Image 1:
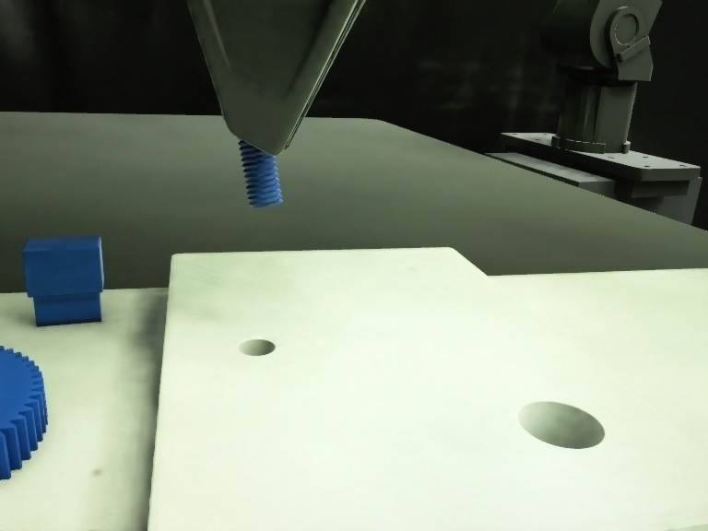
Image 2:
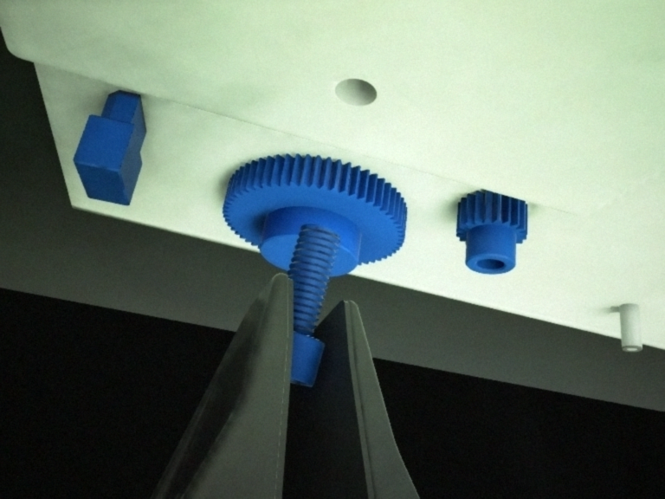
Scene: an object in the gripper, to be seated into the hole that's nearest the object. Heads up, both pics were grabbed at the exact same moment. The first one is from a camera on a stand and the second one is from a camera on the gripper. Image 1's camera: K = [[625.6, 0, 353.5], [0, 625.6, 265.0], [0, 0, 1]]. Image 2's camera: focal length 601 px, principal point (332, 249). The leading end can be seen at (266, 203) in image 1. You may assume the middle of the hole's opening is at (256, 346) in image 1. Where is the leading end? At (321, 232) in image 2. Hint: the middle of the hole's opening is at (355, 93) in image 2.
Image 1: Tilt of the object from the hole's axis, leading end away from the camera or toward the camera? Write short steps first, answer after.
Leading end at (266, 203)
10 mm back along its center line: (258, 161)
If it were straight, that would be at (266, 161)
The difference has a component of 0.5 px away from the camera
At about 0.77 px/mm, that's 0.5 / 0.77 = 0.6 mm
Its rear end leans asin(0.6 / 10) = 3° that way, so its leading end points toward the camera
Answer: Toward

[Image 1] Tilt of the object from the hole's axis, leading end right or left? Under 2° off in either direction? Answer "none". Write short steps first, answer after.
Leading end at (266, 203)
10 mm back along its center line: (258, 161)
If it were straight, that would be at (266, 161)
The difference has a component of 7.6 px left
At about 4.39 px/mm, that's 7.6 / 4.39 = 1.7 mm
Its rear end leans asin(1.7 / 10) = 10° that way, so its leading end points right
Answer: Right

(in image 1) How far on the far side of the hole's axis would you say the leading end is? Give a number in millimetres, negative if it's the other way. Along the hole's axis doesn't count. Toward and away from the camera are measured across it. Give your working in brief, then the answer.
Image 1: leading end at (266, 203), hole at (256, 346)
Image 2: leading end at (321, 232), hole at (355, 93)
Let g be the gap along the axis, d the offset away from image 1's camera, and s the offset to the right in image 1
s ≈ 2.0 mm
In image 1 it looks 33.4 mm out along the axis: 0.89 g + 0.45 d = 33.4
In image 2 it looks -2.5 mm across the axis (right is positive): -0.95 d + 0.32 s = -2.5
Solving: g = 35.9 mm, d = 3.3 mm
Answer: 3.3
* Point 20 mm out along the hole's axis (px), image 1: (256, 271)
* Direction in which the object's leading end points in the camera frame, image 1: [0.13, 0.95, 0.29]
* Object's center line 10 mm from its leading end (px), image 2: (306, 282)
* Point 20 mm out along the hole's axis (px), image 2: (343, 171)
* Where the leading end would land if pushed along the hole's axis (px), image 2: (345, 82)
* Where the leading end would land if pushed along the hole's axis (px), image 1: (264, 340)

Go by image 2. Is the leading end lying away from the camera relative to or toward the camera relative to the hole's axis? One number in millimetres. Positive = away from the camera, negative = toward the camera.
-3.0

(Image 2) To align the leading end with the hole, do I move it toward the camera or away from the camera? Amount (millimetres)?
3.0 mm away

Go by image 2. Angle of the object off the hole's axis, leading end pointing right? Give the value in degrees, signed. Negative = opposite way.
7

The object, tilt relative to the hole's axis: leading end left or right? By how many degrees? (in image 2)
7° right
